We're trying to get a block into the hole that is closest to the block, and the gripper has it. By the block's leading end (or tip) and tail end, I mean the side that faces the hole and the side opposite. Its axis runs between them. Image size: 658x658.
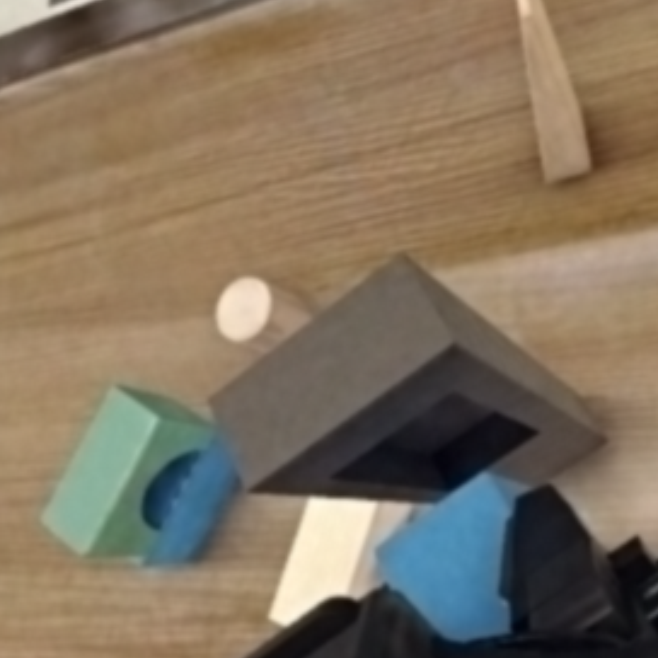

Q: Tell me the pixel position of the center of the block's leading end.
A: x=487, y=520
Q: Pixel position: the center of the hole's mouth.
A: x=451, y=451
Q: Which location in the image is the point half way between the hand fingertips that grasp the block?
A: x=492, y=574
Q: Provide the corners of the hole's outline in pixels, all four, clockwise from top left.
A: x=327, y=478, x=452, y=391, x=541, y=432, x=451, y=491
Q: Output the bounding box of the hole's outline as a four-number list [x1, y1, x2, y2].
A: [327, 391, 541, 491]
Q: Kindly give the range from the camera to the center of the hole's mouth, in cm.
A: 16.7 cm
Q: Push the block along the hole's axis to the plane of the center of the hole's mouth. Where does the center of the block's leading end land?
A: x=449, y=452
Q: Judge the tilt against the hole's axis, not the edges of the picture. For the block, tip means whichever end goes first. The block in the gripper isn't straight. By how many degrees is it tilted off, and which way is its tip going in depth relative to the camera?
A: 5°, tip away from the camera
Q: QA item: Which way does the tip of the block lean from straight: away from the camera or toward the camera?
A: The tip leans 5° away from the camera.
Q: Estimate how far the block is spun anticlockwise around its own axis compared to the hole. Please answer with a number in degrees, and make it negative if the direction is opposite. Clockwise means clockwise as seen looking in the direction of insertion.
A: 0
